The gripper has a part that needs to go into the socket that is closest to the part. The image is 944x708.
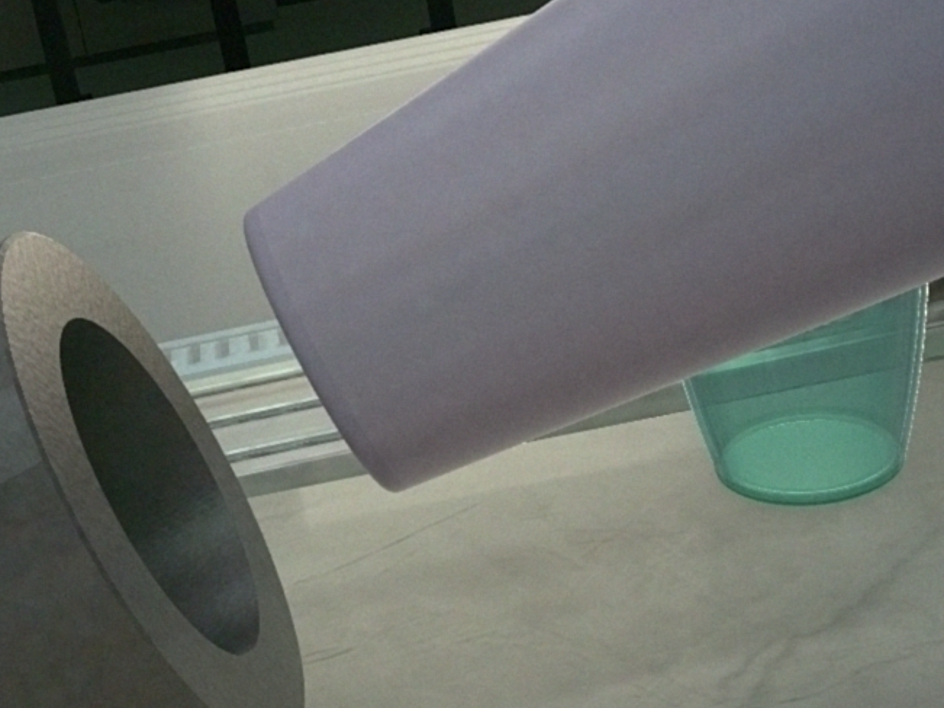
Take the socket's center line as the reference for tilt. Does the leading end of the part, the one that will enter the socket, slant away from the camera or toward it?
toward
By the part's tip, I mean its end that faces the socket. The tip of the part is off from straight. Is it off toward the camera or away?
toward
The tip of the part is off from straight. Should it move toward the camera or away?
away
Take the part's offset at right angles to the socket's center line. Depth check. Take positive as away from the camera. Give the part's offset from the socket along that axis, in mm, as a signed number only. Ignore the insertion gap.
+17.0
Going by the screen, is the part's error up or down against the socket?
The error is up on the screen.
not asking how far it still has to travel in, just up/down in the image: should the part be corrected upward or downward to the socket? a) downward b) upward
a
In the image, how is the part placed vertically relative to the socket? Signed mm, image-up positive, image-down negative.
+7.5 mm
